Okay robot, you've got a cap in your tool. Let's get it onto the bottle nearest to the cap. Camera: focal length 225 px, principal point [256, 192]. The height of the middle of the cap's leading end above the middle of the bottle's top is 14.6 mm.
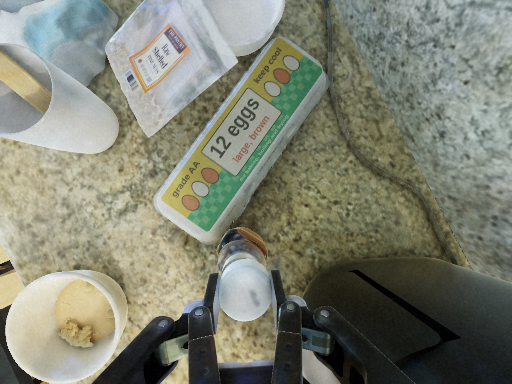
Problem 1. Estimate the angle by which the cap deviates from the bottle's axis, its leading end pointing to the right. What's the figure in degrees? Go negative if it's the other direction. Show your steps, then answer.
Leading end at [245, 284]
10 mm back along its center line: [245, 289]
If it were straight, that would be at [245, 290]
The difference has a component of 0.2 px to the left
At about 1.32 px/mm, that's 0.2 / 1.32 = 0.2 mm
Its back end leans asin(0.2 / 10) = 1° that way, so its leading end points to the right
So: +1
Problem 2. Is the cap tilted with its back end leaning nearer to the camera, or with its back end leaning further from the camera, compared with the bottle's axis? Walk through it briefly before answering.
If it were straight, the cap would be seen about 22° from end-on
It's seen about 17° from end-on
Its back end leans 22 - 17 = 5° nearer to the camera, so its leading end points further from the camera
So: nearer
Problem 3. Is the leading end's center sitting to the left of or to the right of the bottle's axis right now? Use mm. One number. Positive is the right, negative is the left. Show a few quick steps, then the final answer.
Leading end at [245, 284], bottle at [240, 278]
Gap along the axis ≈ 14.6 mm
Pushed straight on, it lands at [245, 278]
Its miss has a component of 4.7 px to the right
Scale that way ≈ 1.16 px/mm
Offset = 4.7 / 1.16 = 4.1 mm
So: +4.1
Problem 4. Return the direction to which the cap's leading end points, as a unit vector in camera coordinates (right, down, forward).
[-0.03, 0.09, 1.00]
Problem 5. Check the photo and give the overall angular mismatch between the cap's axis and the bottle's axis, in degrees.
4
